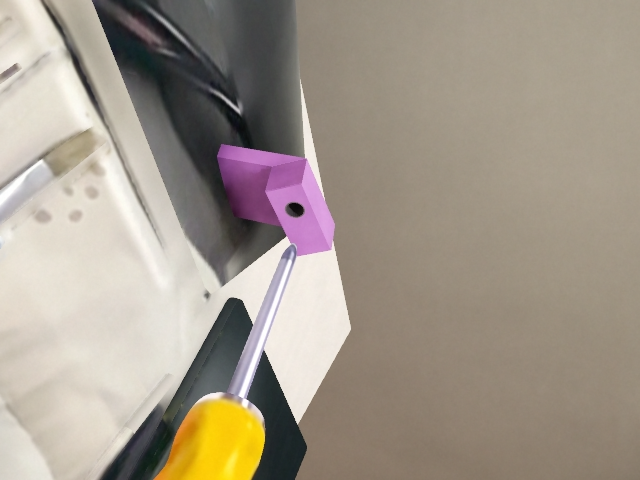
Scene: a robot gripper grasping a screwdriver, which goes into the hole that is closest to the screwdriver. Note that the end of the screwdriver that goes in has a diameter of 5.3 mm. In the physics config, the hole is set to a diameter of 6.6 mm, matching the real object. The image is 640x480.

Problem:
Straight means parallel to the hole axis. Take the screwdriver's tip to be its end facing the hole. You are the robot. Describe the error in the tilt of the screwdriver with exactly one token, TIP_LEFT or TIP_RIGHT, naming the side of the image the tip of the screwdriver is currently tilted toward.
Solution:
TIP_RIGHT
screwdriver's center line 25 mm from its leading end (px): (278, 285)

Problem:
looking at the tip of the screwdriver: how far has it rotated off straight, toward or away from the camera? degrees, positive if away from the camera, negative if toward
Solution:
+9°

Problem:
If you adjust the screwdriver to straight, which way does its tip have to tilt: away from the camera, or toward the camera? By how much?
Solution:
Toward the camera, 9 degrees
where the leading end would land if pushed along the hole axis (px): (298, 224)

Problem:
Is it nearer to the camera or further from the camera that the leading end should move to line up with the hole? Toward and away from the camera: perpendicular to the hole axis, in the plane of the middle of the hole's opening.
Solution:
nearer

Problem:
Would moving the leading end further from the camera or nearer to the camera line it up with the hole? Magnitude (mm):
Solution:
7 mm nearer
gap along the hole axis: 12 mm
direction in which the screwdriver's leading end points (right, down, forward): [0.17, -0.52, 0.83]
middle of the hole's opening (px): (294, 209)
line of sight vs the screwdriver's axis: 35 degrees
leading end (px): (293, 245)
